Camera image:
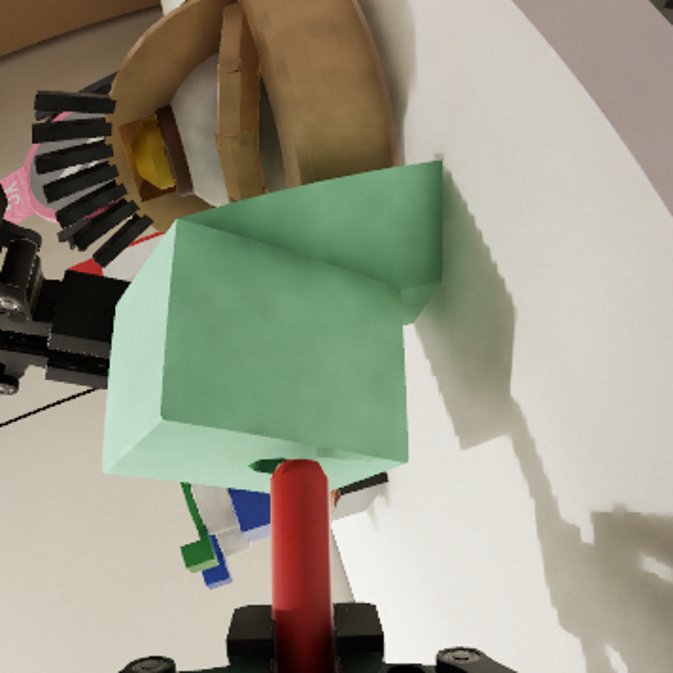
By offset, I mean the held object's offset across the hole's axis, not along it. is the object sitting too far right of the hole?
yes

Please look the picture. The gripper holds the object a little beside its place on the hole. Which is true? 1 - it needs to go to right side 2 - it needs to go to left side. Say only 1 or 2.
2

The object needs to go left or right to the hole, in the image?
Left

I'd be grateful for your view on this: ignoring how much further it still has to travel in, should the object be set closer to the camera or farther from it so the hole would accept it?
farther

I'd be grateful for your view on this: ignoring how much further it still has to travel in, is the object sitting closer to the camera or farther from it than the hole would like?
closer

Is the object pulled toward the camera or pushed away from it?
pulled
